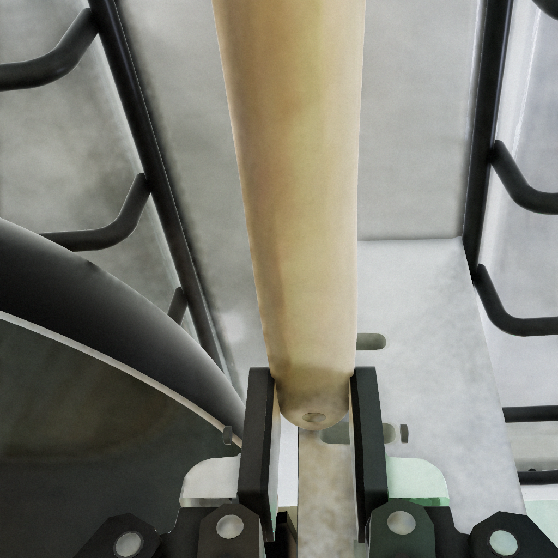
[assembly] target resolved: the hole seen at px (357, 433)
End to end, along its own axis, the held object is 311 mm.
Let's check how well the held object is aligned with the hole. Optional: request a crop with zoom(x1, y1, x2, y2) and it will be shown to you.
zoom(140, 240, 420, 520)
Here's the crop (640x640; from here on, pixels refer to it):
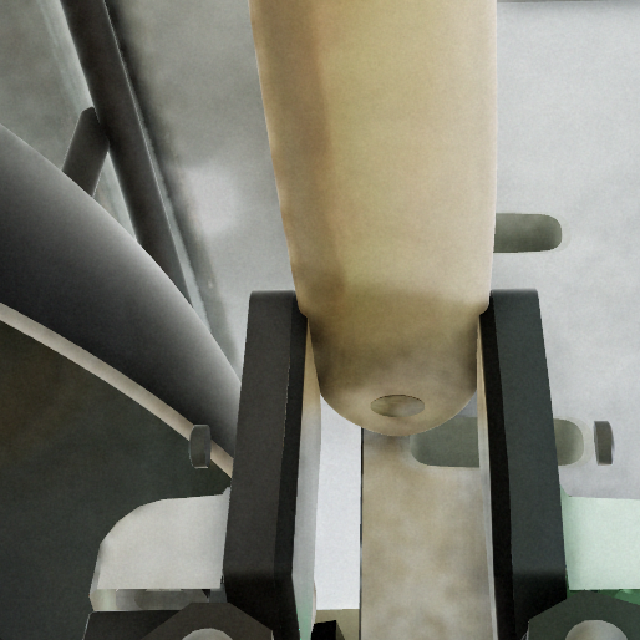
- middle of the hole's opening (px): (496, 442)
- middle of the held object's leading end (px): (399, 415)
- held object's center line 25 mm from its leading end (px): (391, 325)
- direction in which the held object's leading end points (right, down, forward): [0.08, 0.57, 0.82]
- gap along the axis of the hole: 3.3 mm
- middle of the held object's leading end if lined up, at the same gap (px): (497, 428)
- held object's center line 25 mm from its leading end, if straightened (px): (395, 295)
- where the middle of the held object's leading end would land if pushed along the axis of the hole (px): (400, 429)
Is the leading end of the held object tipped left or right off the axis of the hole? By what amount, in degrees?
0.6 deg right
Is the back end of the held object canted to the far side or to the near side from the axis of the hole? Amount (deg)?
8.6 deg to the near side
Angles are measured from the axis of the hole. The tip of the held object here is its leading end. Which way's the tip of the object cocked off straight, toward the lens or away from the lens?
Away
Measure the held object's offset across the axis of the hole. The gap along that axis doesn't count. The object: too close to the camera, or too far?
Too far
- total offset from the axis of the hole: 12.0 mm
